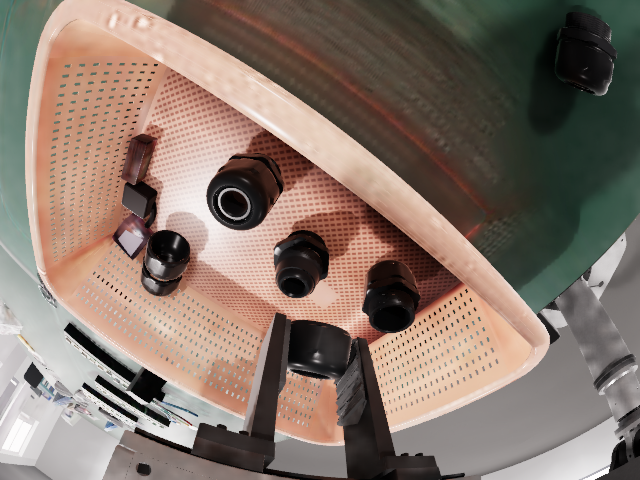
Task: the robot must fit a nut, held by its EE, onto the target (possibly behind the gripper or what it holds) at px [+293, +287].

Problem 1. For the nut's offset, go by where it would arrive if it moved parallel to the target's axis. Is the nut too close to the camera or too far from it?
Too far
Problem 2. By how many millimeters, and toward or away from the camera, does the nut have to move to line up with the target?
3 mm toward the camera.
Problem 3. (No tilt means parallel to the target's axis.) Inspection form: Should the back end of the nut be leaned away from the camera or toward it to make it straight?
The back end should be leaned 22° toward the camera.
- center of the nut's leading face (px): [319, 331]
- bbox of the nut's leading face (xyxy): [287, 319, 351, 341]
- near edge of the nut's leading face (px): [323, 322]
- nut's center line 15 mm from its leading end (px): [314, 355]
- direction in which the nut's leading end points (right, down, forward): [0.20, -0.81, 0.56]
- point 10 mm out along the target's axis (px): [290, 298]
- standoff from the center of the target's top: 28 mm
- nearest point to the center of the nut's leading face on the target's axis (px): [284, 320]
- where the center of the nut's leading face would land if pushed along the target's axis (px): [325, 298]
